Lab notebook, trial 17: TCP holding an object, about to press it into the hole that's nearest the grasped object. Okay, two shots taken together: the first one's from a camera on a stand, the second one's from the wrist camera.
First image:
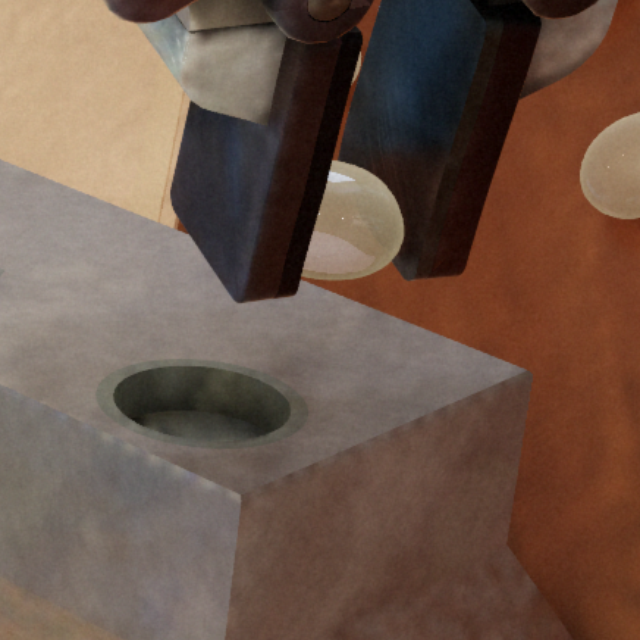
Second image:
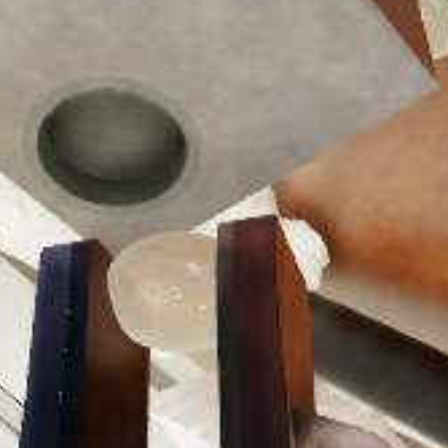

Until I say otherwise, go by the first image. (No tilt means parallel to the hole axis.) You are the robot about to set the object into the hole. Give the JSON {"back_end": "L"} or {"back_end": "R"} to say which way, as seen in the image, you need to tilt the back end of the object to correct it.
{"back_end": "L"}

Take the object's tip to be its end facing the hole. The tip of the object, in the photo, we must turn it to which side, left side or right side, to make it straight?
right

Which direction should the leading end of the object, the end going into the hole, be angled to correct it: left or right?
right

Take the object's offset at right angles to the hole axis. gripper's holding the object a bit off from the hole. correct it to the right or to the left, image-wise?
to the left

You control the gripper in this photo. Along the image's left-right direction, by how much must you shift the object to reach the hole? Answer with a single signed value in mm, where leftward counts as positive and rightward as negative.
+11.4 mm

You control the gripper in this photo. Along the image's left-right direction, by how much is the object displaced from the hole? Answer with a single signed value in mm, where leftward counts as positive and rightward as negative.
-11.4 mm

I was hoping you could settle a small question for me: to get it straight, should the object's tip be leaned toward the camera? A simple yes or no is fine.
Yes
